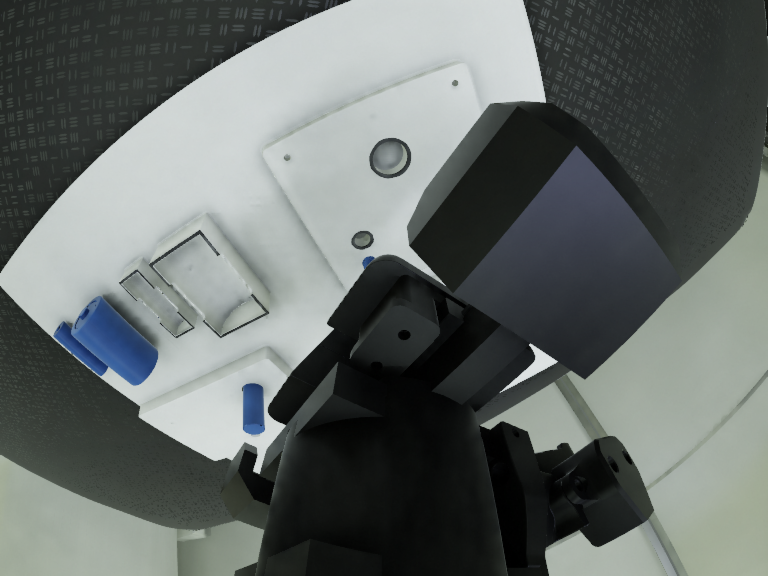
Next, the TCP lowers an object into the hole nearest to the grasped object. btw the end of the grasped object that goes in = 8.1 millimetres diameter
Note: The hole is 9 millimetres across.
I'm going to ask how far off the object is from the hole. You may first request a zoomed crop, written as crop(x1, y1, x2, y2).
crop(320, 200, 420, 300)
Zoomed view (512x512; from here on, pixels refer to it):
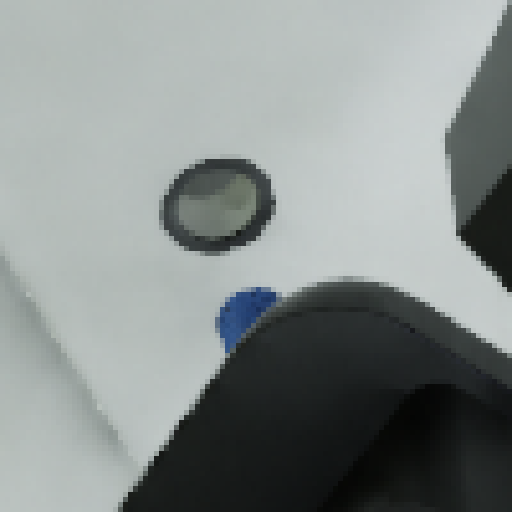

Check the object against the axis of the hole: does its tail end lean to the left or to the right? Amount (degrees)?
Hard to tell from this view: probably between 4° left and 26° right. A closer look or another angle would help.

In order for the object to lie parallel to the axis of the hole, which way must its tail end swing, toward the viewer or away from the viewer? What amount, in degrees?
Unclear from this view: somewhere between 25° toward and 6° away. A closer look or another angle would help.

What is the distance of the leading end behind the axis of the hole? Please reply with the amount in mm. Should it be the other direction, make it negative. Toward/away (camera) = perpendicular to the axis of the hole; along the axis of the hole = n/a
5.7

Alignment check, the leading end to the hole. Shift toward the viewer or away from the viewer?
toward

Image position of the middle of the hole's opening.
(218, 206)

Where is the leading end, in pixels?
(253, 317)

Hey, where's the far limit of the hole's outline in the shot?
(230, 238)

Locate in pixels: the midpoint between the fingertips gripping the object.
(335, 438)

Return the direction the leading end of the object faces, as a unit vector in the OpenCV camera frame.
[-0.32, -0.66, 0.68]

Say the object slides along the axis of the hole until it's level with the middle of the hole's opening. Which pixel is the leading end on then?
(227, 248)

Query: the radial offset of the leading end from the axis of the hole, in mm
5.7 mm
